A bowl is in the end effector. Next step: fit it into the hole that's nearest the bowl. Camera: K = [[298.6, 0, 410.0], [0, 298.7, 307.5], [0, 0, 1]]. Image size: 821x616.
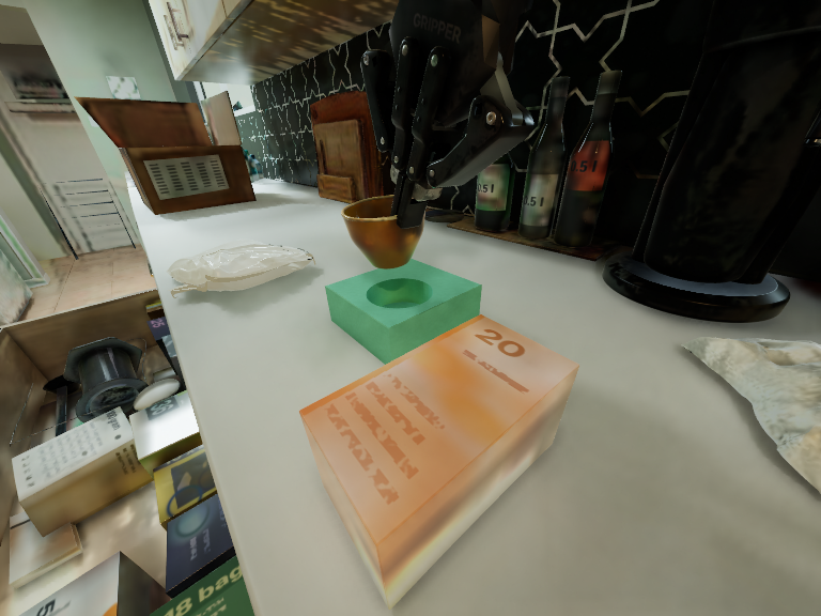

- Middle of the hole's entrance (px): (399, 291)
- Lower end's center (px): (391, 261)
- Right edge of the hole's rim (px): (432, 289)
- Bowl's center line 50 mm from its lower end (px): (383, 207)
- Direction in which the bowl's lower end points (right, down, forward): [0.10, 0.84, 0.54]
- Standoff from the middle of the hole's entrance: 34 mm
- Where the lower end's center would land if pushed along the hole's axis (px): (393, 293)

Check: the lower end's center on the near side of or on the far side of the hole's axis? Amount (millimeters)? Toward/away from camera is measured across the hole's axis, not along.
Can't tell exactly from this view: somewhere between 10 mm to the near side and 1 mm to the far side. I'd look again from closer, or from another side.

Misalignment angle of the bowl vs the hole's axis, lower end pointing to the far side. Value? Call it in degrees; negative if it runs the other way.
3

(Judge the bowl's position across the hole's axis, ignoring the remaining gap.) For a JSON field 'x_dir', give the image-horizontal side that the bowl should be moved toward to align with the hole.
right

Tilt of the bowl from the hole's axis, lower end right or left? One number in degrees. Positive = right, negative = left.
4

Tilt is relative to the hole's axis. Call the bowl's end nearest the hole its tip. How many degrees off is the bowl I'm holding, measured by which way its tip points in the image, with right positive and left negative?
4°
